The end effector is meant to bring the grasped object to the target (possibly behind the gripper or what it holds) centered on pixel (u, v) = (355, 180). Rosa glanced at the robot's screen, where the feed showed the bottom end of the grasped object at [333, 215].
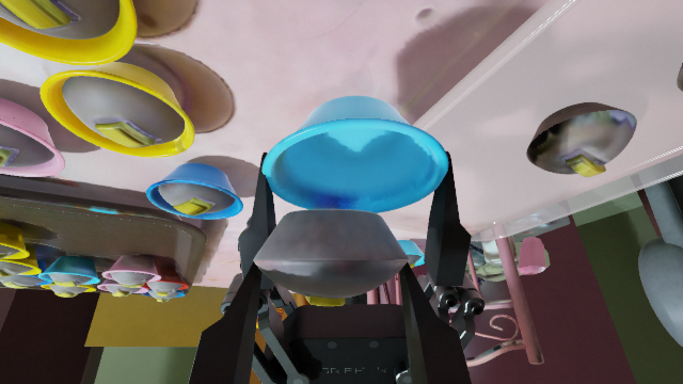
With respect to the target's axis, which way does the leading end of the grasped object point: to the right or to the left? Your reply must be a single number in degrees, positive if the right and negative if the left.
1.5

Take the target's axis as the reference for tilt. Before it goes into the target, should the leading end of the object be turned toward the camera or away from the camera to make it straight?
away

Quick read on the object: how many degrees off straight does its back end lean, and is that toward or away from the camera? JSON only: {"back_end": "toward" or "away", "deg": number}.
{"back_end": "away", "deg": 15.9}

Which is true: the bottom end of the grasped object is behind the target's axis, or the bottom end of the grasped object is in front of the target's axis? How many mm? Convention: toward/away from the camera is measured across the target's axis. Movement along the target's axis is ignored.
7.2 mm behind

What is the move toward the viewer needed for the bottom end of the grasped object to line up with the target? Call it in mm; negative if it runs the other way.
7.2
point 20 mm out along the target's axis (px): [357, 224]
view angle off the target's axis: 61.3°
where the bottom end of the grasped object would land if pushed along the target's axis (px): [332, 188]
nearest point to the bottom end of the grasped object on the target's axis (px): [356, 207]
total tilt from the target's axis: 16.0°
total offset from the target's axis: 12.3 mm
